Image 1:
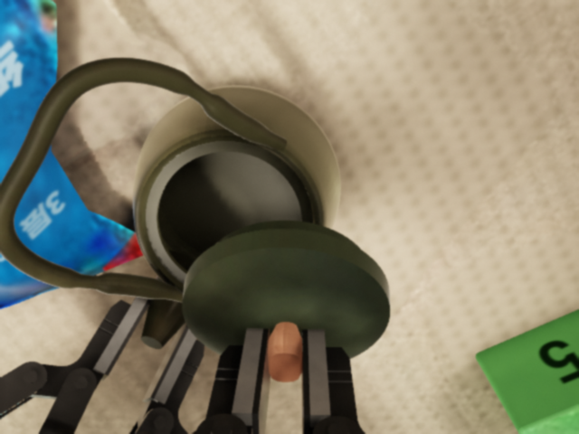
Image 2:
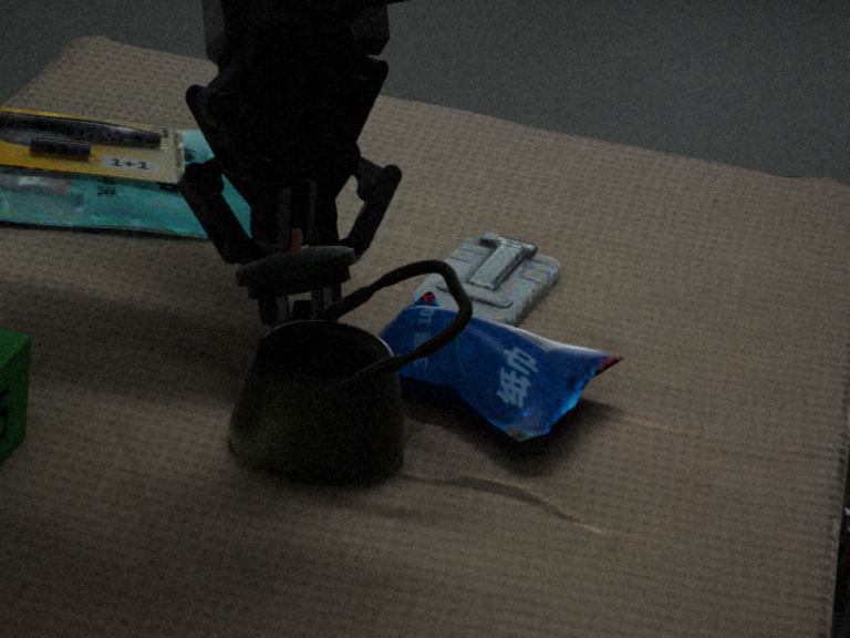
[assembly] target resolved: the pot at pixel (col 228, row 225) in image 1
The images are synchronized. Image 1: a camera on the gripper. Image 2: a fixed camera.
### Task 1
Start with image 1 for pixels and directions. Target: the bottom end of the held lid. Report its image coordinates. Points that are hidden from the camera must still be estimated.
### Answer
(287,279)
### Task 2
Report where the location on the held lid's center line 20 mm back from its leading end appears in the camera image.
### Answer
(285,330)
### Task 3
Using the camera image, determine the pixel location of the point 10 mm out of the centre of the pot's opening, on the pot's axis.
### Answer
(226,234)
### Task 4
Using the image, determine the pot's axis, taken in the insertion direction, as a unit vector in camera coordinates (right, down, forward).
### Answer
[-0.01, -0.32, 0.95]
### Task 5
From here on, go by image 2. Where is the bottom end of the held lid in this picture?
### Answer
(299,288)
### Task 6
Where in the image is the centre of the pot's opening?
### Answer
(326,350)
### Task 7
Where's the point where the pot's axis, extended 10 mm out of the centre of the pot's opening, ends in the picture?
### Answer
(328,334)
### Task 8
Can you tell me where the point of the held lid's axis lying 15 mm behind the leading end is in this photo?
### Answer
(294,260)
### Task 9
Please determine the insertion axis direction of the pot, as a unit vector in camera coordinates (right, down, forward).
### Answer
[-0.12, 0.89, 0.45]
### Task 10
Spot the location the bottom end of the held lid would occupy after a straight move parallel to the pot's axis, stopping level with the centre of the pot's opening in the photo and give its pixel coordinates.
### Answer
(291,358)
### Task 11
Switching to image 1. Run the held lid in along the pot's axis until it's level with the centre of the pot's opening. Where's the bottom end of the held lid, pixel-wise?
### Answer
(286,234)
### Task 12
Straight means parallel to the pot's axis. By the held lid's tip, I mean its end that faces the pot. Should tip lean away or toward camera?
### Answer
away
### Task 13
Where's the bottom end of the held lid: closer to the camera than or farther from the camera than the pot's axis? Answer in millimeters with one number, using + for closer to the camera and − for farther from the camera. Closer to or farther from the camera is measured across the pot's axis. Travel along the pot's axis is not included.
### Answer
-1
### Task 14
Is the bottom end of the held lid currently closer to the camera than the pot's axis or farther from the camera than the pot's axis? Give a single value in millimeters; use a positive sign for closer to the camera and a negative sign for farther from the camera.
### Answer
-1
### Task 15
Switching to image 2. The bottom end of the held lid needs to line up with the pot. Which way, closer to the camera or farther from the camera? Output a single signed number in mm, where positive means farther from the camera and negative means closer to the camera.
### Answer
15
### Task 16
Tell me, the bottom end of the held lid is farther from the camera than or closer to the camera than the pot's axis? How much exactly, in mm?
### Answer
15 mm closer
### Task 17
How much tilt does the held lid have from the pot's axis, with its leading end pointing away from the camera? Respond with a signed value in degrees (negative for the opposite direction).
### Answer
-20
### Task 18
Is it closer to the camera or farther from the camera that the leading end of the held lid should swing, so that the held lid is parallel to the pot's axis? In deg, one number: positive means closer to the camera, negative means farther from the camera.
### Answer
-20
